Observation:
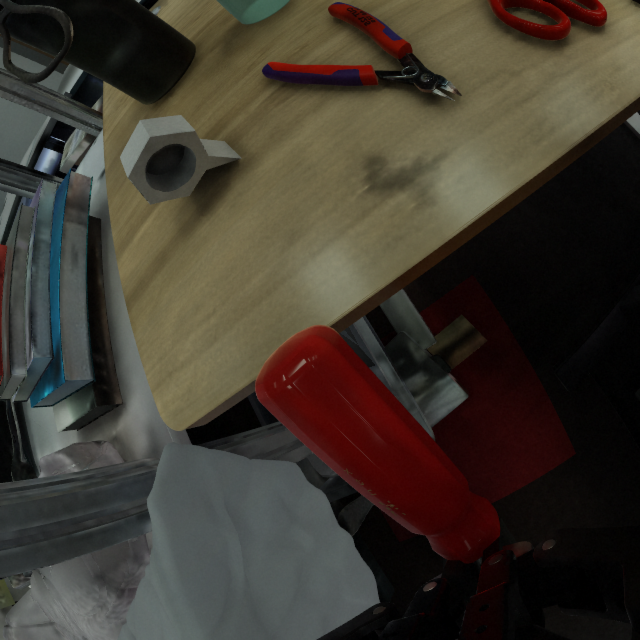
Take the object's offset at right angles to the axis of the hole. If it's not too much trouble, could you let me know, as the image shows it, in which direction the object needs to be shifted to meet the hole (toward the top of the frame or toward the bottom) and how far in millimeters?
Toward the bottom of the frame, 17 mm
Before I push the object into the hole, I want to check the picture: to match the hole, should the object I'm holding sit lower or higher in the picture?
lower
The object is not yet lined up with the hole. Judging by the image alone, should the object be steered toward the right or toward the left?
Toward the right
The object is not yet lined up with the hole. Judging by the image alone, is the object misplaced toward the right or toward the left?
Toward the left
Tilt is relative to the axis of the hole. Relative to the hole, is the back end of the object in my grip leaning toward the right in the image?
Yes
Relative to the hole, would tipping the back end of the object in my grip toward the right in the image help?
No
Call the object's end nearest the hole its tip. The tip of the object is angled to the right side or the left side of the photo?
It is angled to the left side.
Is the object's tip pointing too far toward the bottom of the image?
No
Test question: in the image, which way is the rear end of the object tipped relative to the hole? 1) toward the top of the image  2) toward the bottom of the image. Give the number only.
2
